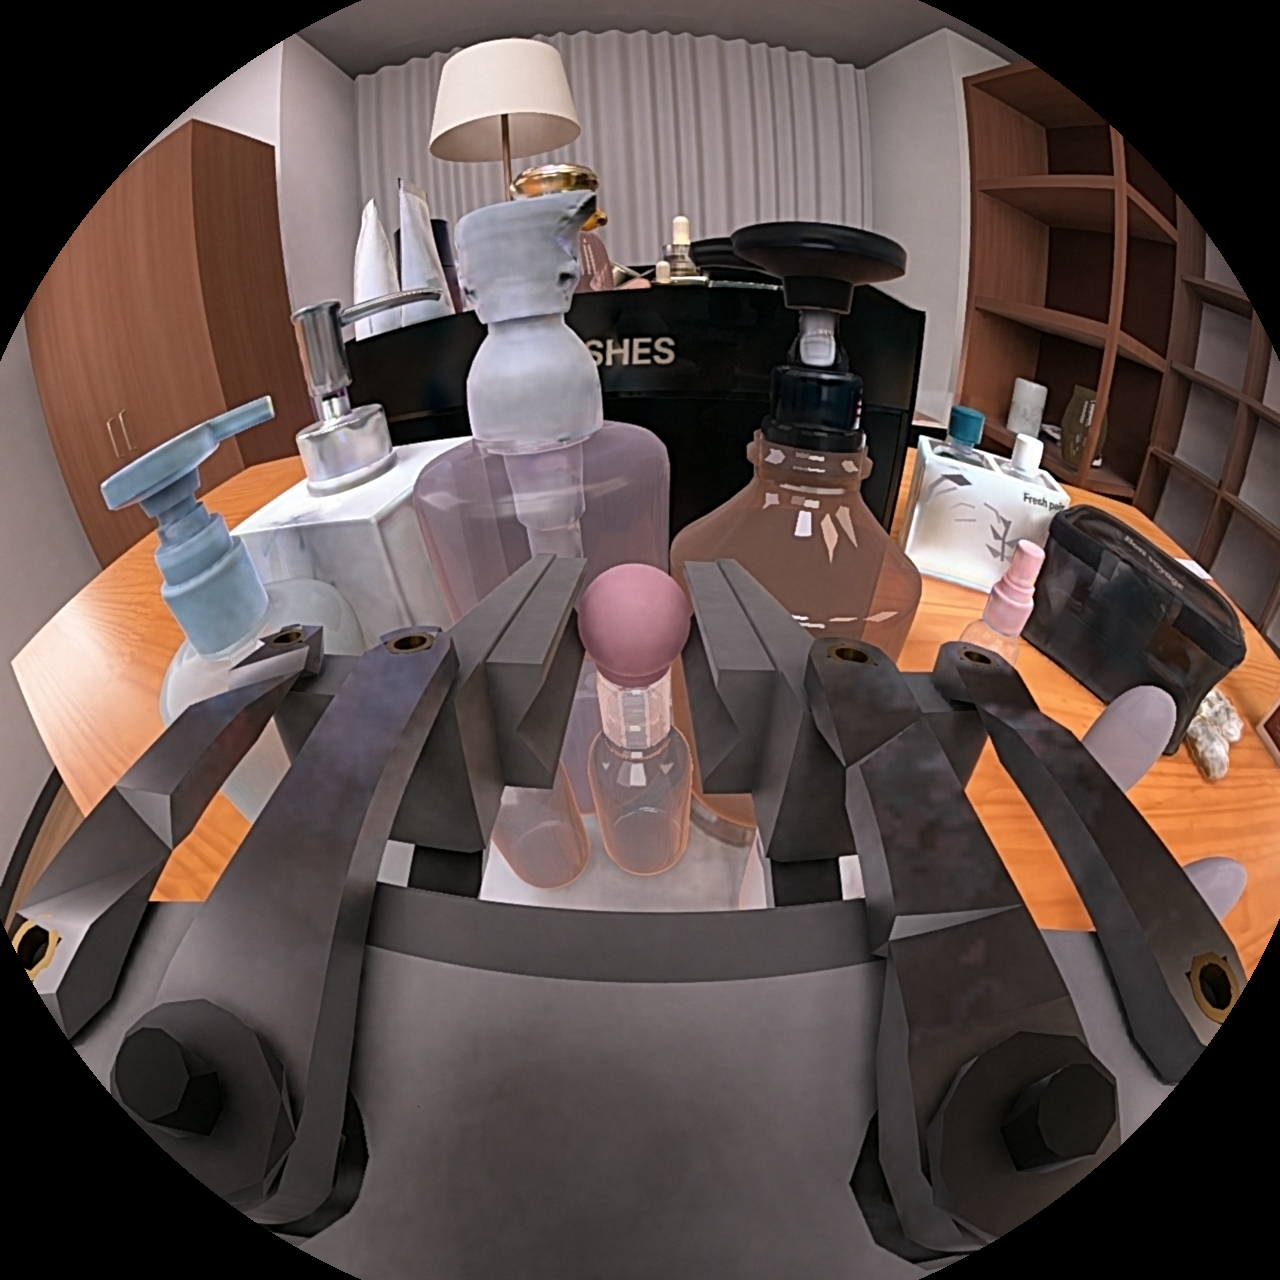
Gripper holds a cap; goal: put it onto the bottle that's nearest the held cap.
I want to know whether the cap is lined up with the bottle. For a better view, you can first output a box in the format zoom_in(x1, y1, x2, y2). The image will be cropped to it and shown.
zoom_in(500, 500, 730, 730)
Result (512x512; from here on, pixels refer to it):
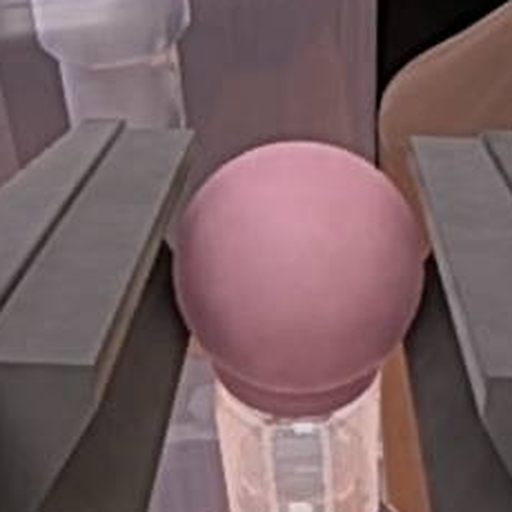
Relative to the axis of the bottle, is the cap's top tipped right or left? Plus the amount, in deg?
right, 4 degrees
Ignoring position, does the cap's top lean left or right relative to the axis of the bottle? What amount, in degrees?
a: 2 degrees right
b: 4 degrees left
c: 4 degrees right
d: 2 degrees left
c
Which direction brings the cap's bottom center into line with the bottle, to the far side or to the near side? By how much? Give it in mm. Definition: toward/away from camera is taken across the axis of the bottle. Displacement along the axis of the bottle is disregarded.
near side, 2 mm
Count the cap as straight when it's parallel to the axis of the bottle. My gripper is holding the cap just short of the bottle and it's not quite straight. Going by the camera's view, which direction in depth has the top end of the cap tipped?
Toward the camera
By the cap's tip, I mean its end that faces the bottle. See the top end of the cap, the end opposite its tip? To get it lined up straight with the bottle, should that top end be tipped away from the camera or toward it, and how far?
Away from the camera, 10 degrees.
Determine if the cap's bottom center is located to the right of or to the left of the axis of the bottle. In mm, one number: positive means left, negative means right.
0
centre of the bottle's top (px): x=296, y=375
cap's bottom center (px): x=296, y=348
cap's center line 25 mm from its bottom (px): x=301, y=178
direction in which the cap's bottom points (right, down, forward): [-0.03, 0.66, 0.75]
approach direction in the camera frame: [0.04, 0.77, 0.63]
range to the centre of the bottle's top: 11.8 cm
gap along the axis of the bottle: 2 mm
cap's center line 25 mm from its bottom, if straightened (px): x=282, y=153
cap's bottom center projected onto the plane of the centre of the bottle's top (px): x=297, y=361
